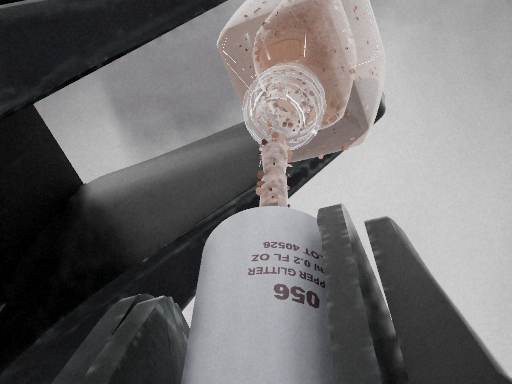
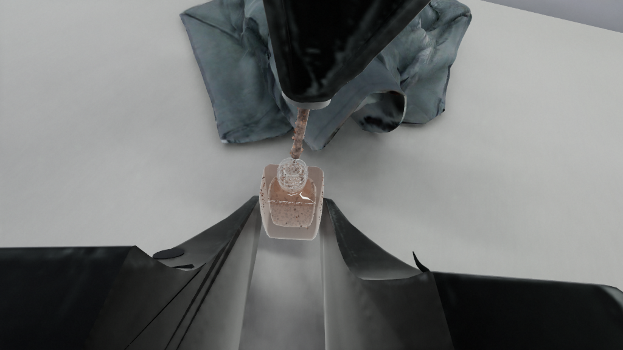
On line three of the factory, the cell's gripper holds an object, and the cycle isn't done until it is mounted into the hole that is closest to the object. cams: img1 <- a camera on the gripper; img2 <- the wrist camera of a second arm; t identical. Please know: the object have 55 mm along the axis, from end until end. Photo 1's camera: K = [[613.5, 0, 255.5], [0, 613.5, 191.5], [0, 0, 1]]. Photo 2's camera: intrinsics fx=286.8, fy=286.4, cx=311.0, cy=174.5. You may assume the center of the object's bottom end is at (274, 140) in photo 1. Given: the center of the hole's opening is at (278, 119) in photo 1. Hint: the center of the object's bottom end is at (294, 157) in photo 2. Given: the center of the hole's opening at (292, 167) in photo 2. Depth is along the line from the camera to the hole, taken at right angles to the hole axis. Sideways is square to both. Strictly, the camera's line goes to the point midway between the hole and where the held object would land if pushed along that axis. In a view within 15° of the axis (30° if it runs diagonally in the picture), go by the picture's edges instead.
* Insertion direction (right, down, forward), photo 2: [-0.07, 0.57, 0.82]
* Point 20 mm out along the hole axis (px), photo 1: (245, 192)
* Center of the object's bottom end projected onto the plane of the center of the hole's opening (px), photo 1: (283, 121)
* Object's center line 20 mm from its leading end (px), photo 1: (272, 230)
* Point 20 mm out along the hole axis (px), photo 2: (293, 130)
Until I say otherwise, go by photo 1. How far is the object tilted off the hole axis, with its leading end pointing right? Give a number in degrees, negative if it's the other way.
-11
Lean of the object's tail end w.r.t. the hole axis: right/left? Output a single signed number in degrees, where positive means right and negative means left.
11
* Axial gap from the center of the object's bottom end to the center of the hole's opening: 5.9 mm
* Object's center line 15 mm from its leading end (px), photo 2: (300, 122)
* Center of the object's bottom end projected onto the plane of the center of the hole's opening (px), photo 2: (294, 166)
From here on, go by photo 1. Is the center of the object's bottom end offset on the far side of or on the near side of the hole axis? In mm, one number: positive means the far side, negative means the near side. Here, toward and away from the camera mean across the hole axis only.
0.0
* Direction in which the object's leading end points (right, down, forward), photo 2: [-0.17, 0.69, 0.70]
